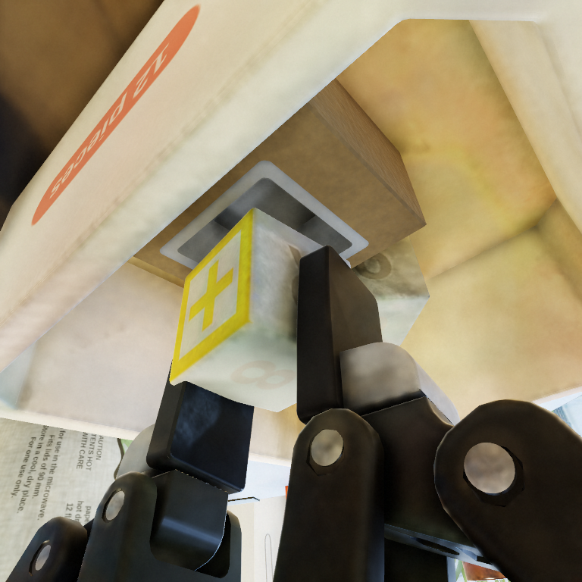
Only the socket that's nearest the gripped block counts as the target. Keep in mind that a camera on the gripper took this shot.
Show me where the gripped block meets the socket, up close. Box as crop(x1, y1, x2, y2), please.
crop(110, 110, 430, 430)
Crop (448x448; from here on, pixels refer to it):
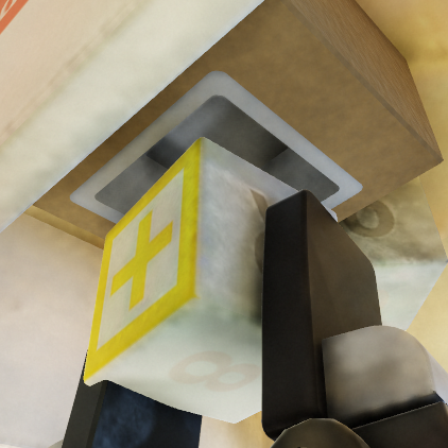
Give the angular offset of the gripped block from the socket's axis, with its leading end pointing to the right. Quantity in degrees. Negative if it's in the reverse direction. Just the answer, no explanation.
1.9
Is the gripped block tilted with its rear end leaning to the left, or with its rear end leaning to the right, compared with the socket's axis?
Left
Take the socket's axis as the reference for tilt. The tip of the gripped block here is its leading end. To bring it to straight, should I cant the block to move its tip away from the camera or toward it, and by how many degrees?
Tip toward the camera, 1.6°
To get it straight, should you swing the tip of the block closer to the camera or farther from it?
closer
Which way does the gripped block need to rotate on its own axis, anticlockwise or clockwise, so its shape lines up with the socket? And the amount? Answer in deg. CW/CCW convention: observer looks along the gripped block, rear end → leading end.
Clockwise, 7.3°
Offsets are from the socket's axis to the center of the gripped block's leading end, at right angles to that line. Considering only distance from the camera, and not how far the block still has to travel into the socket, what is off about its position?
It is too far from the camera
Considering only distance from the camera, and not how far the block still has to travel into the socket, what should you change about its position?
Move it closer to the camera
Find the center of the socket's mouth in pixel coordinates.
(219, 193)
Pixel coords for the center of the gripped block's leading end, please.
(220, 222)
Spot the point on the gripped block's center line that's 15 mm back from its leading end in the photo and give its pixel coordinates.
(221, 293)
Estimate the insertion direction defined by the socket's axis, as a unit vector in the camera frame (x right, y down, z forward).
[-0.08, -0.81, 0.58]
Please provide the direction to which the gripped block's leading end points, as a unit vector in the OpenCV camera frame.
[-0.05, -0.80, 0.60]
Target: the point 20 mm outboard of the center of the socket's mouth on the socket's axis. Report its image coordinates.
(225, 292)
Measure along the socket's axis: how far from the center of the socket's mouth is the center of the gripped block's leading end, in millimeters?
2 mm
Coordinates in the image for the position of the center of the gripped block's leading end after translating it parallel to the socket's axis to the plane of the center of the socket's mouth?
(219, 212)
